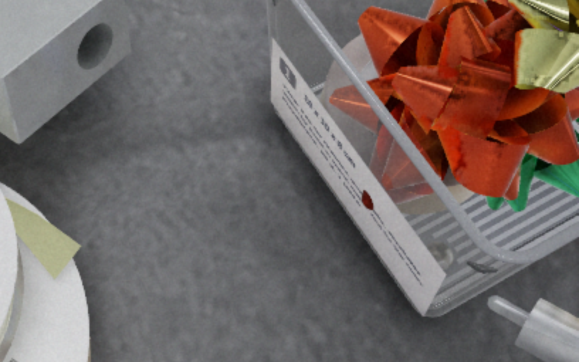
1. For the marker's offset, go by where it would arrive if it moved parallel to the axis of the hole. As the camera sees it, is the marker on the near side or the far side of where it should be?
the near side
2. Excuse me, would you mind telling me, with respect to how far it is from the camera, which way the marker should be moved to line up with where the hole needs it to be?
Farther from the camera
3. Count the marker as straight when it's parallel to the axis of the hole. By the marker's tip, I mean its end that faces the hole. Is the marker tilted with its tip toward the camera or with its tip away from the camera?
It's tilted 6° with its tip toward the camera.
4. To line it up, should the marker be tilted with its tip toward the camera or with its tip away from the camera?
Tilt it 6° with its tip away from the camera.
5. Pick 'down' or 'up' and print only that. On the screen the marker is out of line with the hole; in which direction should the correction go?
up
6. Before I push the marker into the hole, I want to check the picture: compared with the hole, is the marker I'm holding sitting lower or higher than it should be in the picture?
lower
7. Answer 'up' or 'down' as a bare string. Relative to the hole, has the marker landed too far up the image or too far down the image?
down
